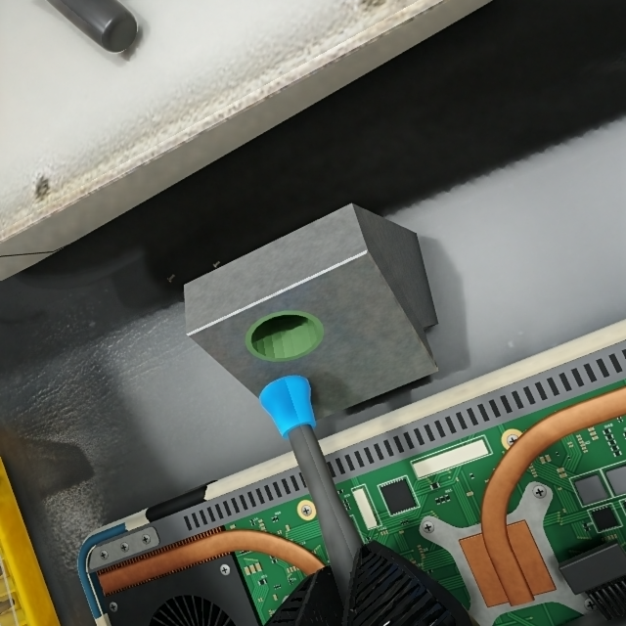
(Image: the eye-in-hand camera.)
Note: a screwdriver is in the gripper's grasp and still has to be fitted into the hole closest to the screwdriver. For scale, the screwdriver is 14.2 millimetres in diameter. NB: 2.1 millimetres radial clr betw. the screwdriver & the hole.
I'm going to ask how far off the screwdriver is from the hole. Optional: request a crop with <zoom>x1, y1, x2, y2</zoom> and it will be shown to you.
<zoom>100, 210, 440, 550</zoom>
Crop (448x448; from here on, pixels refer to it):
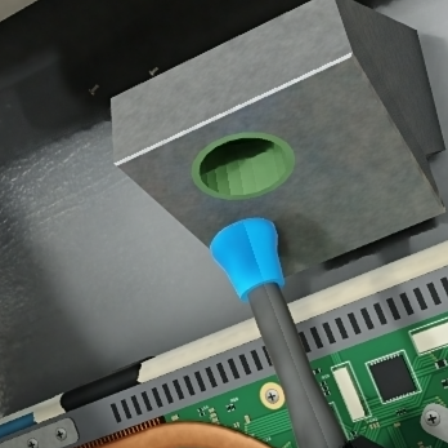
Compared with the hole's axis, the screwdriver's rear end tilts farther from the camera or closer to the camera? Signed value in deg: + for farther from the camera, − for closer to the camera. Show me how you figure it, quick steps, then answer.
If it were straight, the screwdriver would be seen about 56° from end-on
It's seen about 66° from end-on
Its rear end leans 66 - 56 = 10° farther from the camera, so its leading end points closer to the camera
So: 10
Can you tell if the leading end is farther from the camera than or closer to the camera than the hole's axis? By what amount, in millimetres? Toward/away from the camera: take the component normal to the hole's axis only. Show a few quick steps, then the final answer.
Leading end at [240, 233], hole at [243, 167]
Gap along the axis ≈ 8.3 mm
Pushed straight in, it lands at [235, 202]
Its miss has a component of 32.7 px farther from the camera
Scale that way ≈ 2.87 px/mm
Offset = 32.7 / 2.87 = 11.4 mm
So: Farther, 11.4 mm
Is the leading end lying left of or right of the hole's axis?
Left
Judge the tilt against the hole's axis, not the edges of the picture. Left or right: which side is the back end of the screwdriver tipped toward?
Right
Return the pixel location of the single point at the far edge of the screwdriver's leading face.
[242, 247]
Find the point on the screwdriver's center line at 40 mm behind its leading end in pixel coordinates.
[311, 415]
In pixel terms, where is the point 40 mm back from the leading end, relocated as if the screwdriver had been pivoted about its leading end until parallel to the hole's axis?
[271, 415]
